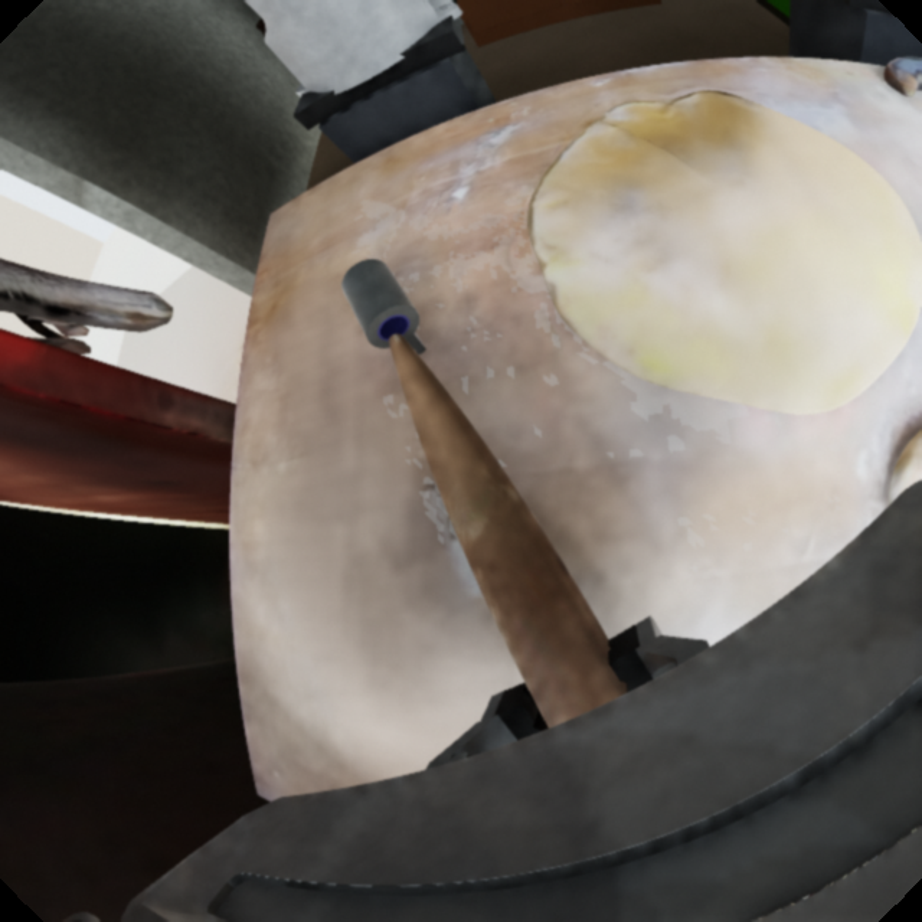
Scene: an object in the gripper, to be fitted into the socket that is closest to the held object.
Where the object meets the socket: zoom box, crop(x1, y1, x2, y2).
crop(330, 250, 480, 400)
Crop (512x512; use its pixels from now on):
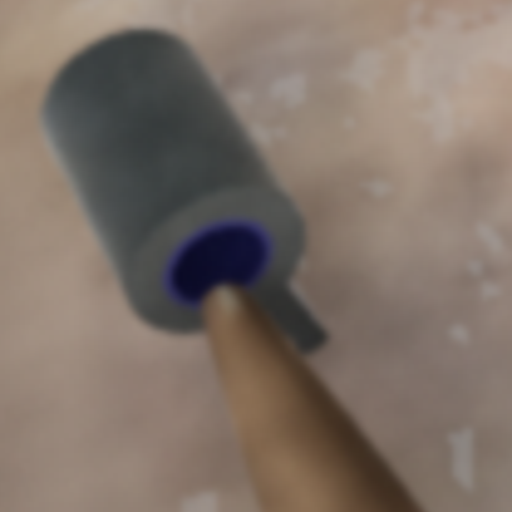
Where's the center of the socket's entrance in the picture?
(218, 264)
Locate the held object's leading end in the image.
(221, 297)
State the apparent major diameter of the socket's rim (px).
101 px
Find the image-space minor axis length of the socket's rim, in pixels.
65 px
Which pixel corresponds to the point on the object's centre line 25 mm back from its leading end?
(295, 437)
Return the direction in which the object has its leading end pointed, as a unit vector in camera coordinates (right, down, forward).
[-0.43, -0.80, 0.42]
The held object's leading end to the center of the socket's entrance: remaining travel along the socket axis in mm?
3.0 mm
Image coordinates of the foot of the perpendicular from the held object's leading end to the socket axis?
(227, 280)
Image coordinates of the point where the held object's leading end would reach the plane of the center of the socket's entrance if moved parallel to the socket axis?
(212, 281)
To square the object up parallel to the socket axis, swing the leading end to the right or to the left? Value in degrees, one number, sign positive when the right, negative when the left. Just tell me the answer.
-1
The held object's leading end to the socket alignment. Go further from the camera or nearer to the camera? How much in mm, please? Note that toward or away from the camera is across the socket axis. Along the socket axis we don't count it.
nearer, 2.2 mm
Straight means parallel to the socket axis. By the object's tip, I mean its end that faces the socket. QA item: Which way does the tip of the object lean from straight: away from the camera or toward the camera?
The tip leans 3° away from the camera.
